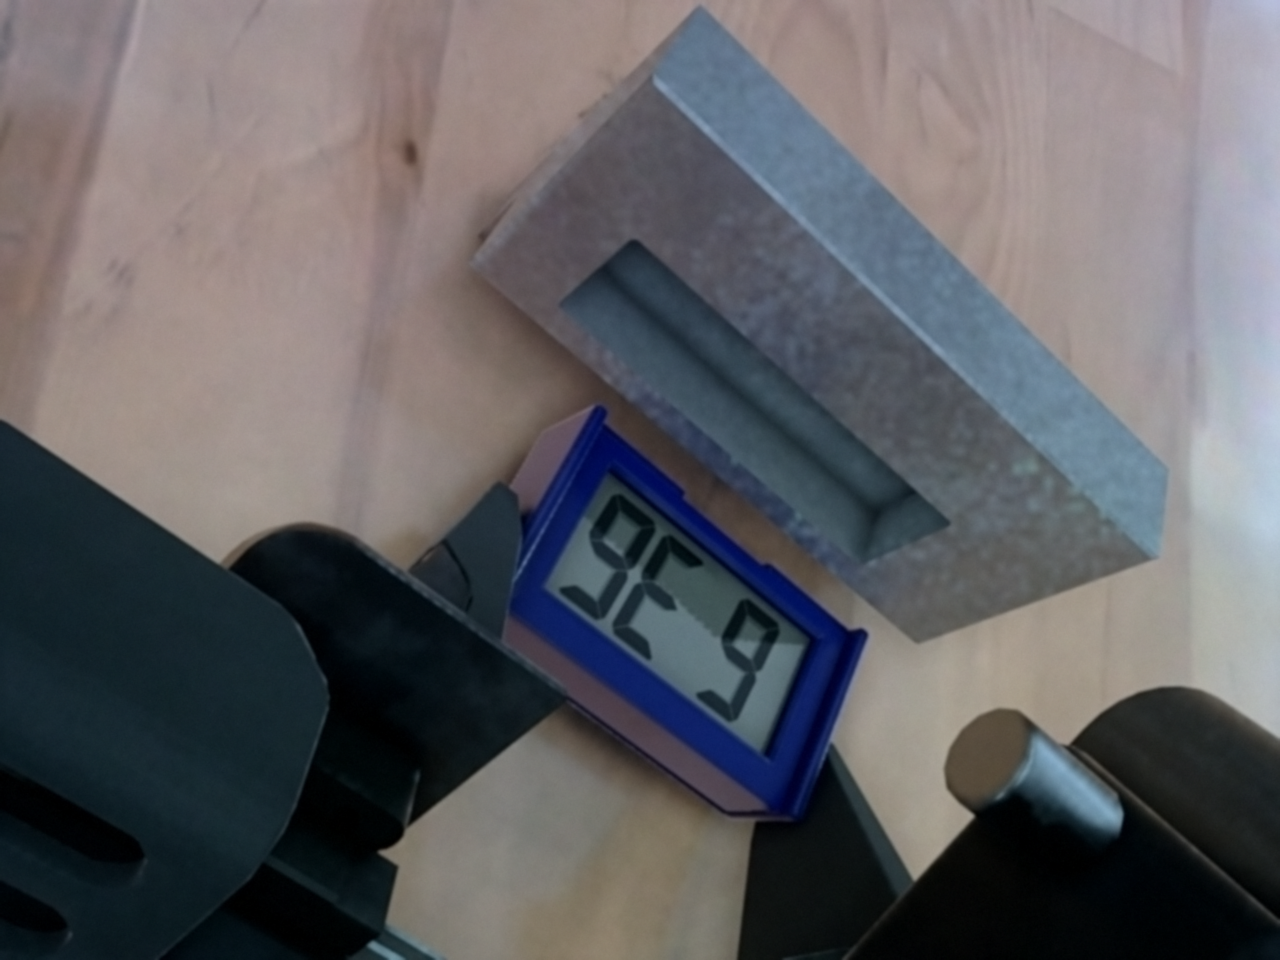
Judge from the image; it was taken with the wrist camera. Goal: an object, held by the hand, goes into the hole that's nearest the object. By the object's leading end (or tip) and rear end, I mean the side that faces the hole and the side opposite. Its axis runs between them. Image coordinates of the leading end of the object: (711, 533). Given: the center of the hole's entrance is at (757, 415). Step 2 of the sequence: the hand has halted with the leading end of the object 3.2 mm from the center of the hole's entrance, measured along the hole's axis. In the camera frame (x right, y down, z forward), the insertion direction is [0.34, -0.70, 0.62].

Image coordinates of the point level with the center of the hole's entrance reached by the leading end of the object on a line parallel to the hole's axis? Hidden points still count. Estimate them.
(717, 518)

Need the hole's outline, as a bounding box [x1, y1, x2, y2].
[556, 236, 953, 565]

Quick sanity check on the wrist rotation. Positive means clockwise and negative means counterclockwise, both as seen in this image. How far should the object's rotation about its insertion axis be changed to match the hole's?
-3°

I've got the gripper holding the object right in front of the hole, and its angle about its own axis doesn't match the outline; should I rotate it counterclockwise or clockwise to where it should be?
Rotate it 3° counterclockwise.

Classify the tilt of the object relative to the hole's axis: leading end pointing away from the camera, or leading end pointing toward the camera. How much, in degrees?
Toward, 9°

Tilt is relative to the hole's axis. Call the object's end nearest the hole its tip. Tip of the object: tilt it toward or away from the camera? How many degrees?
Away, 9°

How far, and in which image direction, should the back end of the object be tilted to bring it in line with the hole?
2° to the right

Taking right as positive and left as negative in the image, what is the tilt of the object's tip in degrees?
2°

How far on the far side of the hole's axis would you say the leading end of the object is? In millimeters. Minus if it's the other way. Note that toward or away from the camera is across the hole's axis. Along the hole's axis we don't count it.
26

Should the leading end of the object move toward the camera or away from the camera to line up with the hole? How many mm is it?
Toward, 26 mm

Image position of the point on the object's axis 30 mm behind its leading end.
(635, 692)
